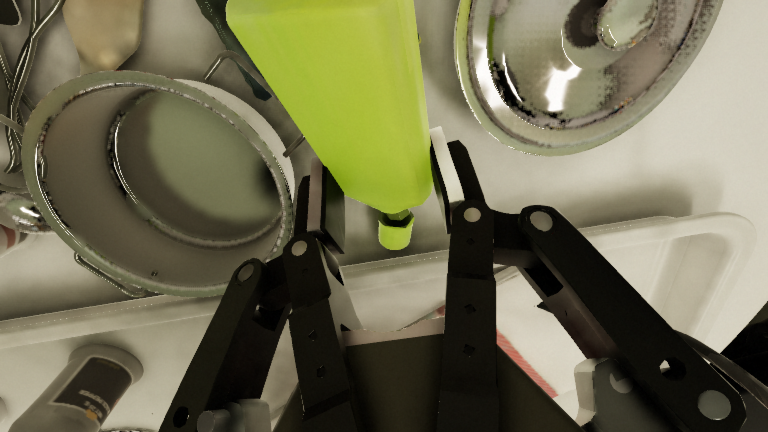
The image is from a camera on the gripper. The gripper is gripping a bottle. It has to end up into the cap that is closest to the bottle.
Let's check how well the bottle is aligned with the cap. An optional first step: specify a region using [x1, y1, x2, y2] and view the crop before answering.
[310, 100, 450, 240]
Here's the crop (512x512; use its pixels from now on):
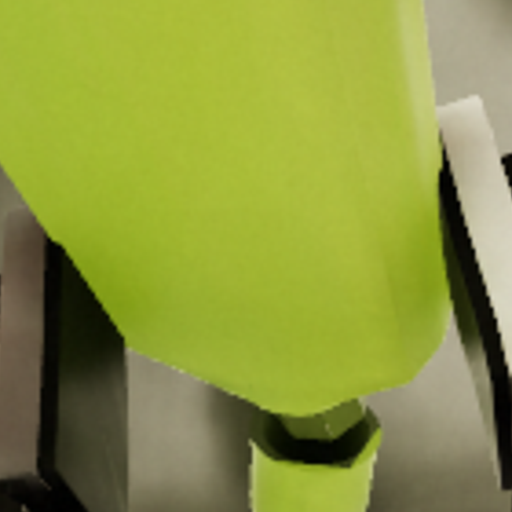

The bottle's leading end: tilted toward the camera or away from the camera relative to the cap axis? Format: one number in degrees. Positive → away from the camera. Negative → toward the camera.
26

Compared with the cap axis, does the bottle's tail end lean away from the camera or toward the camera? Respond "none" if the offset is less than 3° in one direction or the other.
toward
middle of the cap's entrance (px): (315, 428)
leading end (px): (320, 396)
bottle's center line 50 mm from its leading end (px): (240, 190)
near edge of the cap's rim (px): (312, 465)
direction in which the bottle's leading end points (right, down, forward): [0.21, 0.41, 0.89]
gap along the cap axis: 6.0 mm
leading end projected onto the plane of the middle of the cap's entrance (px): (317, 427)
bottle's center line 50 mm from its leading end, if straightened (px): (352, 61)
